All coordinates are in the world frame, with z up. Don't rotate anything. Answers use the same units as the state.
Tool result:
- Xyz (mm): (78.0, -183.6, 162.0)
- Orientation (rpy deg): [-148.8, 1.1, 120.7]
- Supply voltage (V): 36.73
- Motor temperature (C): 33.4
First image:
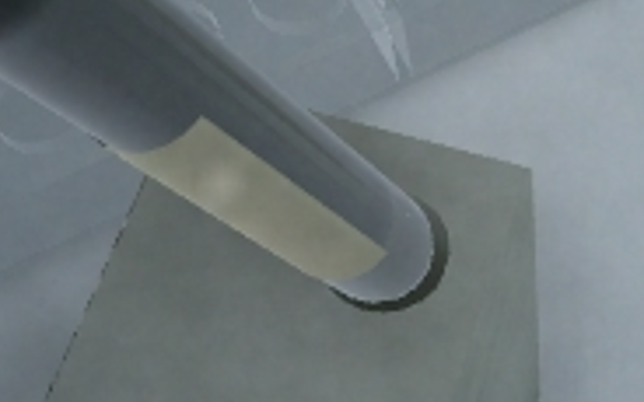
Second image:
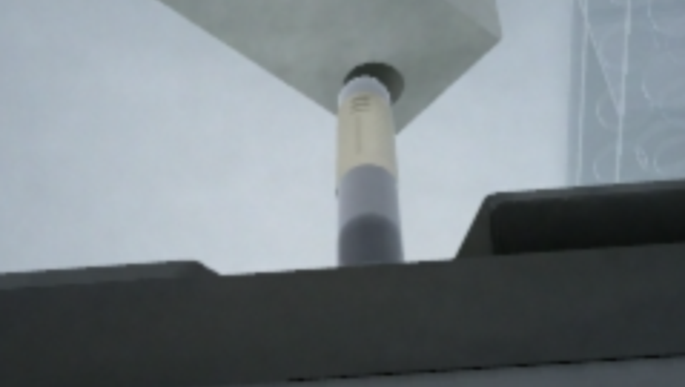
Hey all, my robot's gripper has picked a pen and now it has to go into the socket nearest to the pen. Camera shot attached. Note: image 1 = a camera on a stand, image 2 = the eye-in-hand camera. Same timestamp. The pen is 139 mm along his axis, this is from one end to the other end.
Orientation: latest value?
[-148.8, 1.1, 120.7]
